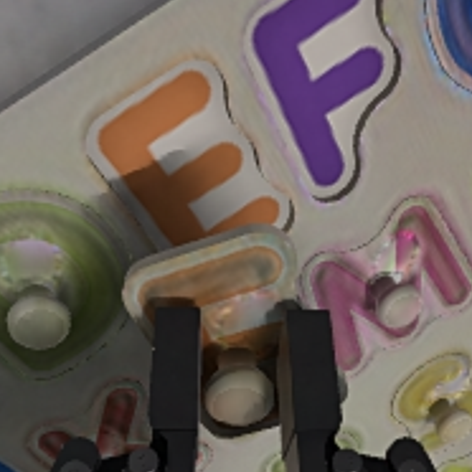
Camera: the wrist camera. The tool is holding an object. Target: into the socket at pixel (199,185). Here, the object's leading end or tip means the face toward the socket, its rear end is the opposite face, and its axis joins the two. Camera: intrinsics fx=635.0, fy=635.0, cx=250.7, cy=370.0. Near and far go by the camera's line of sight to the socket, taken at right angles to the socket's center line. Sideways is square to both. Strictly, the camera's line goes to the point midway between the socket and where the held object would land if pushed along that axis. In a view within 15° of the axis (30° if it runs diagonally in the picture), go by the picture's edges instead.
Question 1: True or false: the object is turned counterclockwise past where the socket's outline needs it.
False
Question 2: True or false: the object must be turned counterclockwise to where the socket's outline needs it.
True
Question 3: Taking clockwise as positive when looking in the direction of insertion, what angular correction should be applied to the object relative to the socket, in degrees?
-8°
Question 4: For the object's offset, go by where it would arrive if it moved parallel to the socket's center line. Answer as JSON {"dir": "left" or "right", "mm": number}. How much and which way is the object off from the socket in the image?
{"dir": "left", "mm": 7.8}
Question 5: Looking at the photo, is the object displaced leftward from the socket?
Yes
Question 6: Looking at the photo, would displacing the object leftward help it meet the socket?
No
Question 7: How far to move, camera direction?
13.0 mm toward the camera.
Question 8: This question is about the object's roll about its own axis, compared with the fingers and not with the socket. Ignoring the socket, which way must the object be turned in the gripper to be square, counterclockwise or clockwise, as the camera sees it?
It must be turned clockwise in the gripper.
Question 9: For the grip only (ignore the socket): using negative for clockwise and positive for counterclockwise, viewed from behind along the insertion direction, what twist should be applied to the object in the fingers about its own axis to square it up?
-23°
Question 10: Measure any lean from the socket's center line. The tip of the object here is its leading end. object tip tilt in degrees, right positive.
15
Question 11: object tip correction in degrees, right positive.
-15
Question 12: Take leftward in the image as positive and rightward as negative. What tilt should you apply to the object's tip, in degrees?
15°
